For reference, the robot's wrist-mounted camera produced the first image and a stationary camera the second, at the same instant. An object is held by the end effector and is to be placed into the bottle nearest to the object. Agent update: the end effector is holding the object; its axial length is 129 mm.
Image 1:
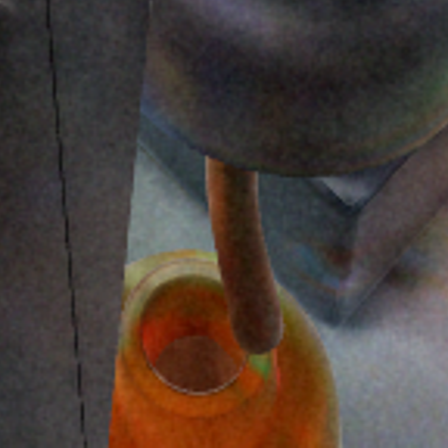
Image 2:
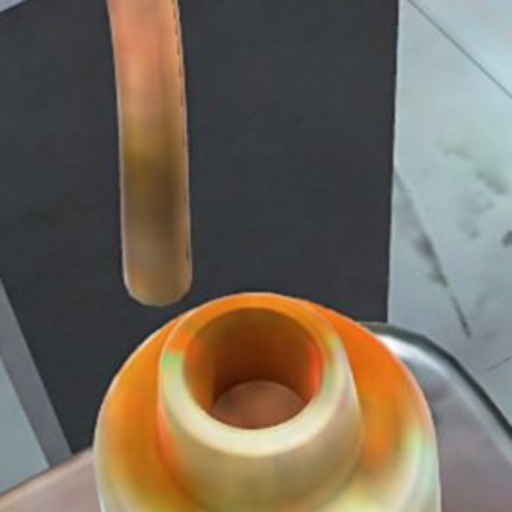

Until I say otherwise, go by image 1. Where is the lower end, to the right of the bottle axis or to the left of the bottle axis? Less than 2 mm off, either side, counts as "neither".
right

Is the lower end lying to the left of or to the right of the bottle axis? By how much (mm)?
8 mm right

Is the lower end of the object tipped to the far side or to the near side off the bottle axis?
far side

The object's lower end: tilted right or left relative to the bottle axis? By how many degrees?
0 degrees

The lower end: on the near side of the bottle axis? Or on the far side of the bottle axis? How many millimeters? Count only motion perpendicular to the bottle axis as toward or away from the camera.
4 mm to the near side

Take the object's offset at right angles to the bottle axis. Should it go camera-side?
No.
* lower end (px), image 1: [256, 327]
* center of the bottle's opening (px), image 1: [195, 332]
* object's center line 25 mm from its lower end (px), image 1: [259, 246]
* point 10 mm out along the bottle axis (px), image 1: [195, 298]
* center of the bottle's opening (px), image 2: [252, 368]
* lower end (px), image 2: [159, 283]
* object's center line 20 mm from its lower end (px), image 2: [133, 157]
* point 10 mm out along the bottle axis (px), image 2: [246, 323]
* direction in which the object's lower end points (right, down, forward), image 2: [0.12, 0.64, 0.76]
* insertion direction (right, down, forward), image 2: [0.12, 0.58, 0.81]
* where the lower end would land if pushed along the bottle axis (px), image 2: [173, 345]
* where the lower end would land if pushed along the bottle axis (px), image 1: [254, 373]

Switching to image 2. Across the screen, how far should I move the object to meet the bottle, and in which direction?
8 mm to the right
